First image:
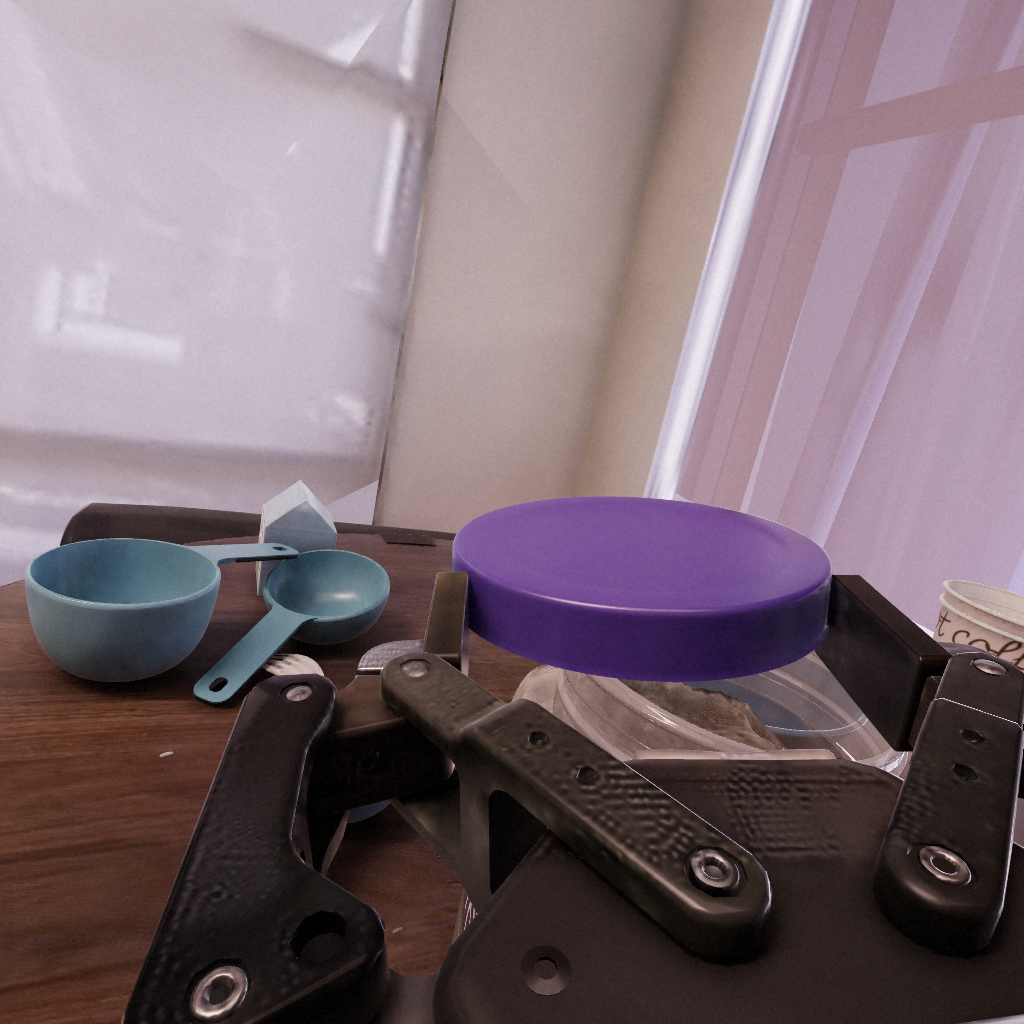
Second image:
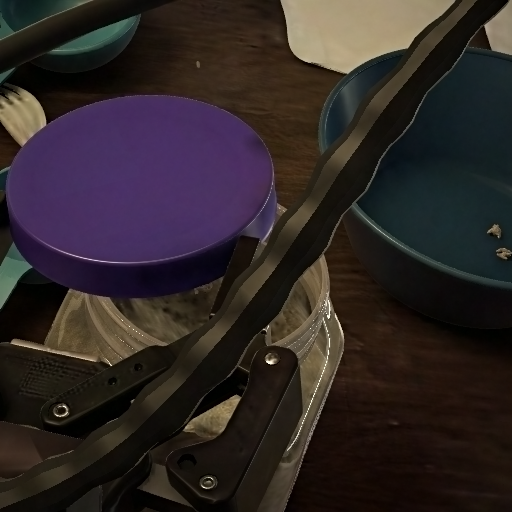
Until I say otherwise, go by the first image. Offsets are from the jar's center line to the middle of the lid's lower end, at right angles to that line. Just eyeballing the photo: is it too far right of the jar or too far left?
It's too far left.
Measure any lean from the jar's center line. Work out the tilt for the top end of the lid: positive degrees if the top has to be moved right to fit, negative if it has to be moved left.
+11°
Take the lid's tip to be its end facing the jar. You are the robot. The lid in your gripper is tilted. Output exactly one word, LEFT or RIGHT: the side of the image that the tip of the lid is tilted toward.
RIGHT
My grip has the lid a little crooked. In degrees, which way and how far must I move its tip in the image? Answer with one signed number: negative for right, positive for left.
11°
